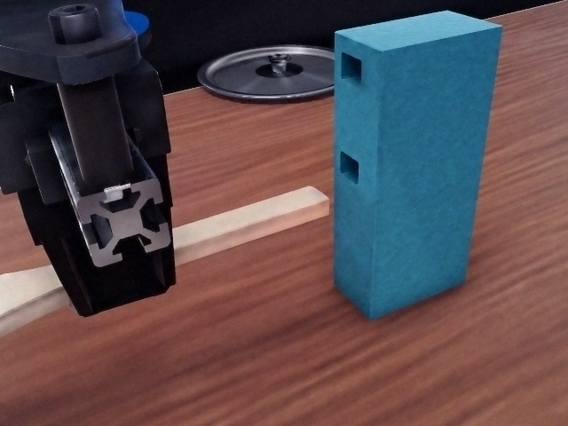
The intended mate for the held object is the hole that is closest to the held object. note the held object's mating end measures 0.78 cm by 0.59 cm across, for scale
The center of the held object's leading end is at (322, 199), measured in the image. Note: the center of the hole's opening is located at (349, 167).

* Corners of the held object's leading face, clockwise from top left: (315, 183), (330, 198), (329, 215), (314, 200)
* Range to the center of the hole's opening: 16.0 cm
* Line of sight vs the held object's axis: 64°
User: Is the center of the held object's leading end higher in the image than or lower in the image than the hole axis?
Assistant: Lower
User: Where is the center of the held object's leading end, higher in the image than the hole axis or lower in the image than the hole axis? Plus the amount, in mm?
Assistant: 6 mm lower
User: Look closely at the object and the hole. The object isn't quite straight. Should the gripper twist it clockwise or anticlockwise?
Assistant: anticlockwise
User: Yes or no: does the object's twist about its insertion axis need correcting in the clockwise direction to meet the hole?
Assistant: No
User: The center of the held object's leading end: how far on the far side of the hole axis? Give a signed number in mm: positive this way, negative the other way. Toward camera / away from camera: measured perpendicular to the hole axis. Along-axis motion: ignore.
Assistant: 1
